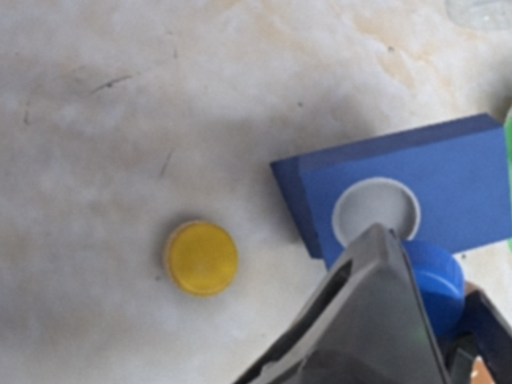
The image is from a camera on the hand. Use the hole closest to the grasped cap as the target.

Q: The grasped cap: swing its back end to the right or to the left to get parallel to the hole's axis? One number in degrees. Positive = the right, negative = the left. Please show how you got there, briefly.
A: Leading end at (411, 281)
10 mm back along its center line: (409, 305)
If it were straight, that would be at (419, 301)
The difference has a component of 11.0 px to the left
At about 3.73 px/mm, that's 11.0 / 3.73 = 2.9 mm
Its back end leans asin(2.9 / 10) = 17° that way, so its leading end points to the right
=> 17

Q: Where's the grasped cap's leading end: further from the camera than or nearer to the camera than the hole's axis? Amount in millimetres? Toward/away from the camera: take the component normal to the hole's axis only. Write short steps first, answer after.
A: Leading end at (411, 281), hole at (376, 219)
Gap along the axis ≈ 48.0 mm
Pushed straight in, it lands at (384, 210)
Its miss has a component of 5.8 px nearer to the camera
Scale that way ≈ 2.41 px/mm
Offset = 5.8 / 2.41 = 2.4 mm
=> 2.4 mm nearer

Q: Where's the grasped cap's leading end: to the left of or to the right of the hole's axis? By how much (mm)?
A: 3.8 mm right

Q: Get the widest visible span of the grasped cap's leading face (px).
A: 104

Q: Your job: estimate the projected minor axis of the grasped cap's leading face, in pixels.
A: 78

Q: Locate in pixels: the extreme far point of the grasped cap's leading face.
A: (425, 316)
